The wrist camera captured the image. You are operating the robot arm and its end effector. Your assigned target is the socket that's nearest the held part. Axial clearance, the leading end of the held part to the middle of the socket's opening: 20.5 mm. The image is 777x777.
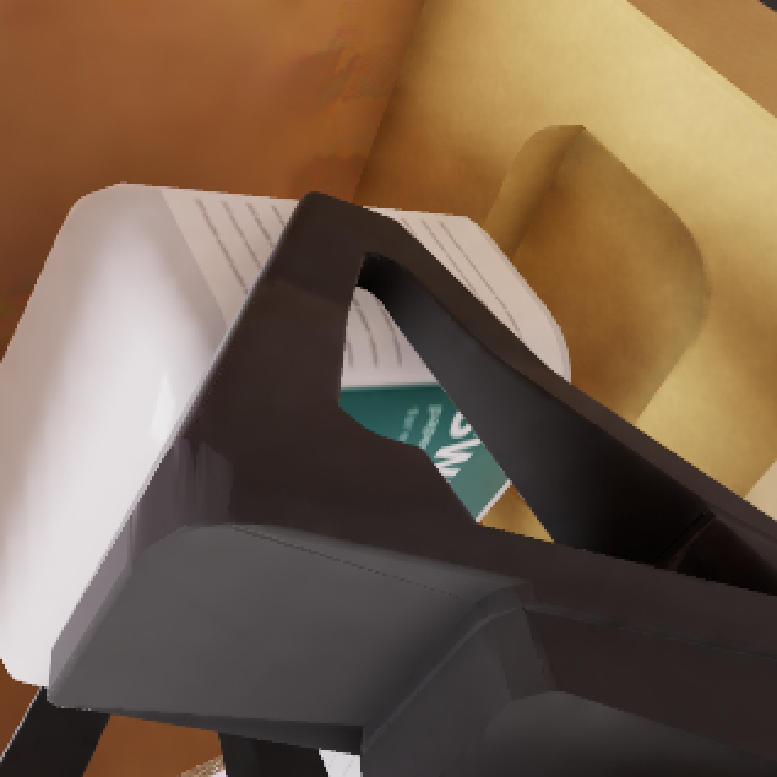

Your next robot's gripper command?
Tilt the held part's back end 9 deg toward the bottom of the picture and 9 deg to the far side, pivoting on its leading end. Shift the held part 7 mm toward the top of the picture and 14 mm to the near side. Then slide it straight in.
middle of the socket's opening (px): (547,326)
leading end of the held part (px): (413,413)
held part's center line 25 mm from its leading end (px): (288,422)
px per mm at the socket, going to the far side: 4.2
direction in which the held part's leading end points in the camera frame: [0.77, 0.09, 0.63]
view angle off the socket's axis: 47 deg
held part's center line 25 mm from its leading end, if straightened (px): (279,453)
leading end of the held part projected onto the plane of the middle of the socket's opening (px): (507,384)
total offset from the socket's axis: 16 mm
